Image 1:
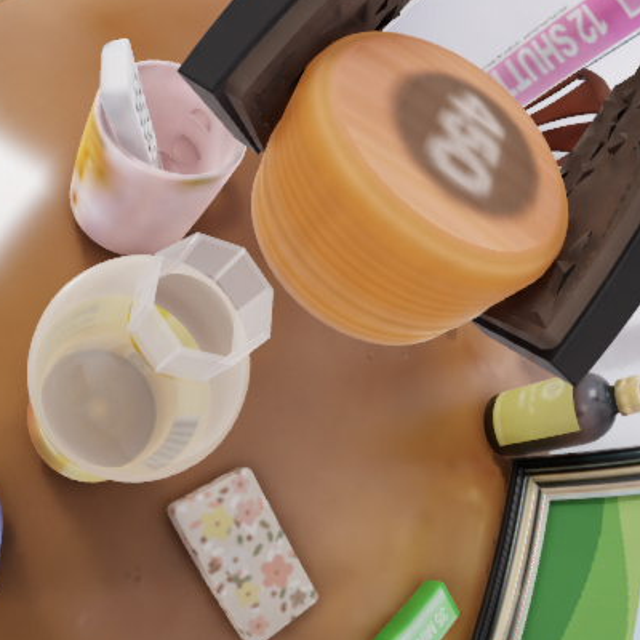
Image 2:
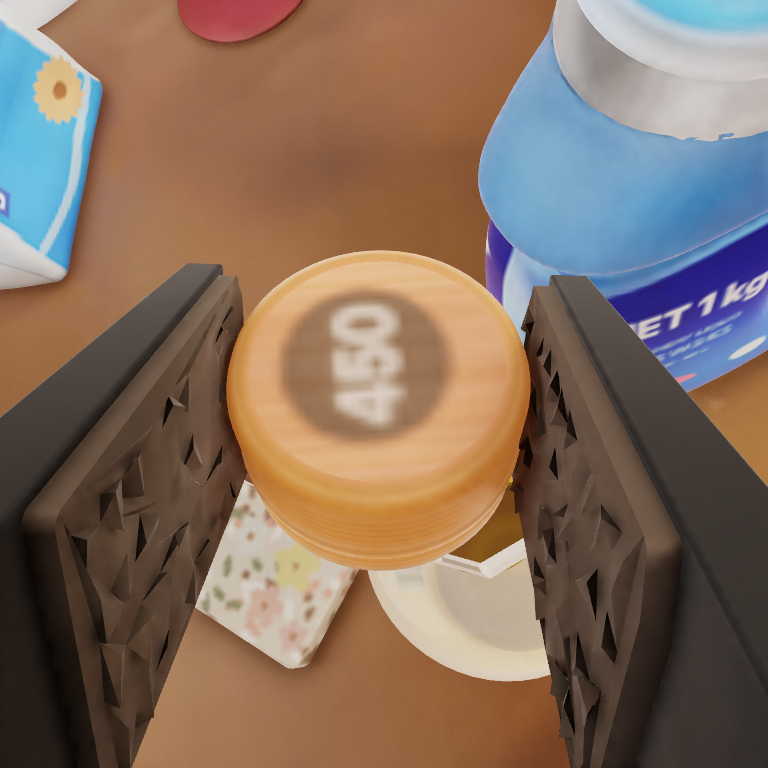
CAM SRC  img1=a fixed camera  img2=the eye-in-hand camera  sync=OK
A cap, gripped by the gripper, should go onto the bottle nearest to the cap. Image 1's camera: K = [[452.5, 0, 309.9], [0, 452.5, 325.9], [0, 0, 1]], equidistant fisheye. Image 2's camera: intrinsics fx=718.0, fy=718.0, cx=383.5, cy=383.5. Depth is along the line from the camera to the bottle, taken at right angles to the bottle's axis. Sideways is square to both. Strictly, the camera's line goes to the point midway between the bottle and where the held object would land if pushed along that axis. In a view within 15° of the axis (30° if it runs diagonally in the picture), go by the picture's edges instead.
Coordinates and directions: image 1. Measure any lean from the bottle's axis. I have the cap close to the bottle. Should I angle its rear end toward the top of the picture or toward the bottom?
Bottom
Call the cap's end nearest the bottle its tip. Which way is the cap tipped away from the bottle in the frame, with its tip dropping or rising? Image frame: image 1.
dropping
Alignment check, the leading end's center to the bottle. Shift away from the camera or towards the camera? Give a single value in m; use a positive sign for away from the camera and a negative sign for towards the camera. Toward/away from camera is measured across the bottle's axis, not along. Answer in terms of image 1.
-0.002
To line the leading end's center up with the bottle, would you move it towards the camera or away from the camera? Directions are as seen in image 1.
Towards
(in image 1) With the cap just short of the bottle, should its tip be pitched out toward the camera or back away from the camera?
Out toward the camera
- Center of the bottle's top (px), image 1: x=213, y=296
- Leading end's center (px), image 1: x=376, y=222
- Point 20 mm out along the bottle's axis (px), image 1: x=266, y=248
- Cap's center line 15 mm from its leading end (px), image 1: x=441, y=152
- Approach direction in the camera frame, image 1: [-0.56, 0.30, 0.77]
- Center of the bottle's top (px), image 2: x=470, y=491
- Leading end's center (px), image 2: x=381, y=441
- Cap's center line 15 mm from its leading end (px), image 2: x=378, y=380
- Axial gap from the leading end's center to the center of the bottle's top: 0.038 m
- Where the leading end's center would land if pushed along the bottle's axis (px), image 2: x=431, y=495
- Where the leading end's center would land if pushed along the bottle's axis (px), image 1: x=241, y=318
